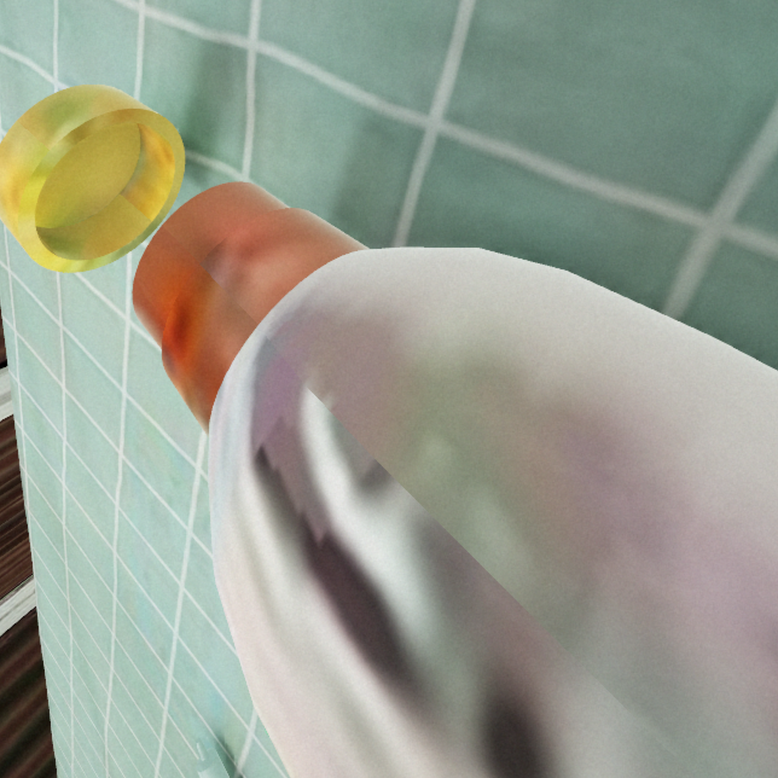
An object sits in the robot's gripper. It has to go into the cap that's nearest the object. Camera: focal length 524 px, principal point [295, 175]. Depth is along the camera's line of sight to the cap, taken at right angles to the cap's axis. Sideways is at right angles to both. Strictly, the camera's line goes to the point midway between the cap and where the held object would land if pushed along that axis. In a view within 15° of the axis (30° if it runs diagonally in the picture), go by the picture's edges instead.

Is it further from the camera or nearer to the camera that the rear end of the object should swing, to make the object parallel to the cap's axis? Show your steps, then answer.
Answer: If it were straight, the object would be seen about 59° from end-on
It's seen about 50° from end-on
Its rear end leans 59 - 50 = 9° nearer to the camera, so its leading end points further from the camera
Answer: further
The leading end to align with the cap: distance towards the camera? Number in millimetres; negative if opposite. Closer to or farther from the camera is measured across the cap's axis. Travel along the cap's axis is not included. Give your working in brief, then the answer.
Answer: Leading end at [211, 260], cap at [111, 193]
Gap along the axis ≈ 33.1 mm
Pushed straight in, it lands at [115, 181]
Its miss has a component of 5.3 px nearer to the camera
Scale that way ≈ 3.11 px/mm
Offset = 5.3 / 3.11 = 1.7 mm
Answer: -1.7
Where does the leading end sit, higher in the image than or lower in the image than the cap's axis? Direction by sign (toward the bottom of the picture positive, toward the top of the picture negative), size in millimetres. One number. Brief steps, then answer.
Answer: Leading end at [211, 260], cap at [111, 193]
Gap along the axis ≈ 33.1 mm
Pushed straight in, it lands at [115, 181]
Its miss has a component of 11.5 px toward the top of the picture
Scale that way ≈ 4.5 px/mm
Offset = 11.5 / 4.5 = 2.6 mm
Answer: -2.6
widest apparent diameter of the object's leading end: 182 px
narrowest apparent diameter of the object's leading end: 113 px
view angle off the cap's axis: 47°
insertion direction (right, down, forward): [-0.74, -0.46, 0.48]
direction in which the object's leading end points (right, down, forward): [-0.67, -0.42, 0.62]
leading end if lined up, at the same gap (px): [206, 273]
